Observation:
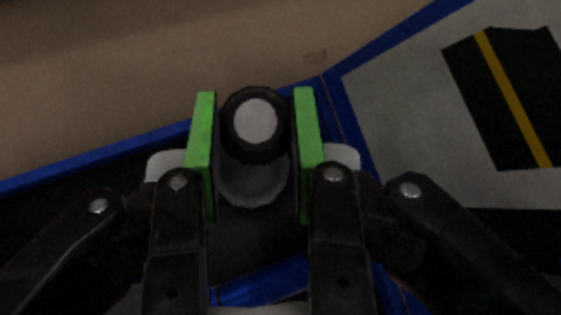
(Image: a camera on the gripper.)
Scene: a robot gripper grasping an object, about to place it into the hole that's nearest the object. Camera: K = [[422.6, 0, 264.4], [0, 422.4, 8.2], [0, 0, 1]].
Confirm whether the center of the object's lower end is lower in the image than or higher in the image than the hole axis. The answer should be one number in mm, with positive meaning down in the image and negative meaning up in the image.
-15

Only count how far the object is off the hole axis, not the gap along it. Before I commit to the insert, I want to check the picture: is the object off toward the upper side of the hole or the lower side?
It's off toward the upper side in the picture.

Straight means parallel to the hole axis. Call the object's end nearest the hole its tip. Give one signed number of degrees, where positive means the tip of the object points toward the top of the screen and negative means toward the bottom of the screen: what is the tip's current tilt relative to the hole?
-3

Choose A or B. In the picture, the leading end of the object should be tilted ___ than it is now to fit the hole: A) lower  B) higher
B

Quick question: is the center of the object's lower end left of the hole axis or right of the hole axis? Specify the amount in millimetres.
Right, 4 mm

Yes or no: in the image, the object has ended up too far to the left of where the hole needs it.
No

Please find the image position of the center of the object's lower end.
(256, 129)

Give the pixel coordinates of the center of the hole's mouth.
(250, 165)

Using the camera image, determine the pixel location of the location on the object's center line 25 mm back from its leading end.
(255, 120)

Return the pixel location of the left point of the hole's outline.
(217, 165)

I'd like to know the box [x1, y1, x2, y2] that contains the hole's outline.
[218, 131, 282, 200]

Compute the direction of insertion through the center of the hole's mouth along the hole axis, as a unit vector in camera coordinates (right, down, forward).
[0.01, 0.32, 0.95]

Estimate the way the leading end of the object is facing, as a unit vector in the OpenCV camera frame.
[0.00, 0.38, 0.93]

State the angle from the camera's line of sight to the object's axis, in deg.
6°

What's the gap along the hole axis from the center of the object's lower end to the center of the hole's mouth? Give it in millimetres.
Hard to tell when looking along the axis: about 38 to 61 mm. A look from the side would help.

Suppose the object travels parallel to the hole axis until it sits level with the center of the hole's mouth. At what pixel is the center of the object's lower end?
(259, 133)

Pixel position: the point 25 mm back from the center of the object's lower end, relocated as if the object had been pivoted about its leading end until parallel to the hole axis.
(255, 125)
